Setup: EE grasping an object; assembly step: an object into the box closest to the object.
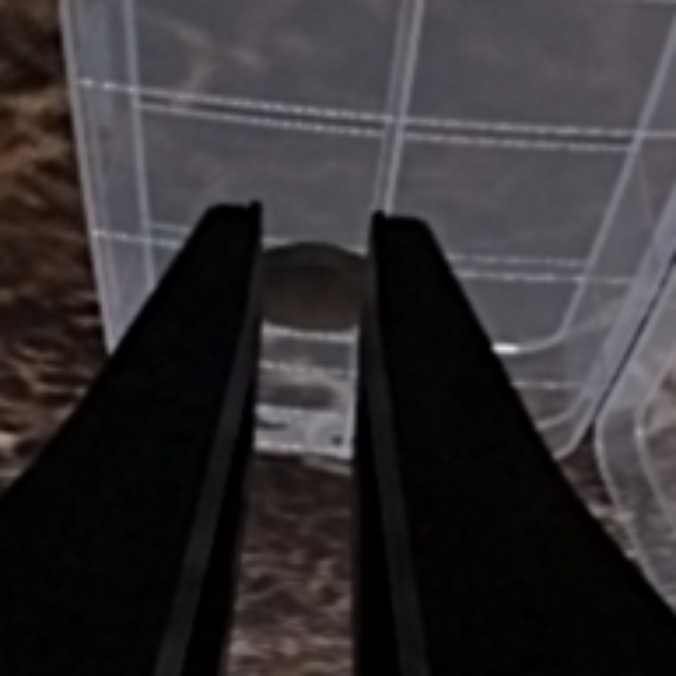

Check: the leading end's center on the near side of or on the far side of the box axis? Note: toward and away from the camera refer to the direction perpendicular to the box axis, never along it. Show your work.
Leading end at (314, 268), box at (234, 184)
Gap along the axis ≈ 10.9 mm
Pushed straight in, it lands at (325, 179)
Its miss has a component of 18.2 px to the near side
Scale that way ≈ 6.12 px/mm
Offset = 18.2 / 6.12 = 3.0 mm
So: near side
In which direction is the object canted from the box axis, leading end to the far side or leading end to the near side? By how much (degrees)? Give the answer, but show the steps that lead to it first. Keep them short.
Leading end at (314, 268)
10 mm back along its center line: (306, 360)
If it were straight, that would be at (303, 359)
The difference has a component of 0.2 px to the far side
At about 5.52 px/mm, that's 0.2 / 5.52 = 0.0 mm
Its tail end leans asin(0.0 / 10) = 0° that way
So: 0°
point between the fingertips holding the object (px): (313, 254)
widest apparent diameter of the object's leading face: 132 px
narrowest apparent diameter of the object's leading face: 70 px
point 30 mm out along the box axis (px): (182, 449)
